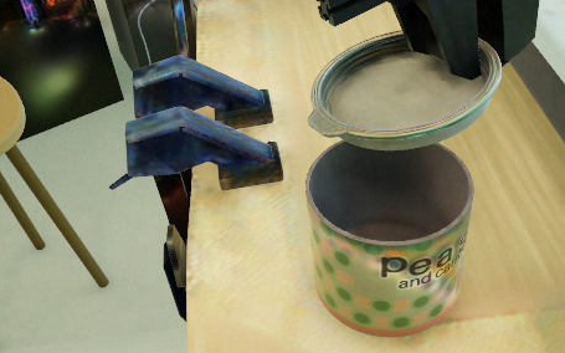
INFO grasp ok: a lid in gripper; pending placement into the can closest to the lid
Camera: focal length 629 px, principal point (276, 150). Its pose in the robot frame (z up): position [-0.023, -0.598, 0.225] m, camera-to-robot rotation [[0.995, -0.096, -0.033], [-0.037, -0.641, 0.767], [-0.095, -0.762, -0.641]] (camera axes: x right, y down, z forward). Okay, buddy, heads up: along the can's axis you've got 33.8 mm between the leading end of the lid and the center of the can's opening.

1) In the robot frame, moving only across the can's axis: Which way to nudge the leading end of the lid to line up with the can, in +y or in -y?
-y
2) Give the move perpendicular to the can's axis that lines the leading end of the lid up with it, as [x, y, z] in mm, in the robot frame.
[-6.8, -6.6, 0.0]
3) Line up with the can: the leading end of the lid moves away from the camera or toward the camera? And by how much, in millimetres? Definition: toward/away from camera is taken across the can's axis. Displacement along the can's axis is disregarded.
Toward, 8 mm
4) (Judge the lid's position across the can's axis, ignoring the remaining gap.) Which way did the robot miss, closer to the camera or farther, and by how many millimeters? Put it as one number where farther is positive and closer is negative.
+8 mm
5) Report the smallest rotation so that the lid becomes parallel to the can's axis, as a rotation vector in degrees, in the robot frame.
[3, 10, 0]
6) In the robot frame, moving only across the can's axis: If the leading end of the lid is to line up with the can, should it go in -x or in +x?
-x
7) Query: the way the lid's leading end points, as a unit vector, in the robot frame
[0.18, -0.05, -0.98]
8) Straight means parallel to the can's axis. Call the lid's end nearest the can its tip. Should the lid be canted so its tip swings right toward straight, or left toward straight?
Left
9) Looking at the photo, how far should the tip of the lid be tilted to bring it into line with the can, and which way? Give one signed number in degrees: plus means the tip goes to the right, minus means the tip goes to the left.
-11°
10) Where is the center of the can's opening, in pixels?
(387, 181)
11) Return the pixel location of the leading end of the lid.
(405, 97)
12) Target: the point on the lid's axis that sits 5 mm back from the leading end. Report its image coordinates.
(403, 85)
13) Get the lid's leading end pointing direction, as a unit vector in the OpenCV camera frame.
[0.27, 0.76, 0.59]
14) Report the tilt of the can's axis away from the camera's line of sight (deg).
47°
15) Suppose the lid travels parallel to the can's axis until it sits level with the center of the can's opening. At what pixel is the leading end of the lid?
(402, 168)
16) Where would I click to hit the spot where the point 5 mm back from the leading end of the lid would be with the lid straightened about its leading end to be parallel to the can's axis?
(406, 85)
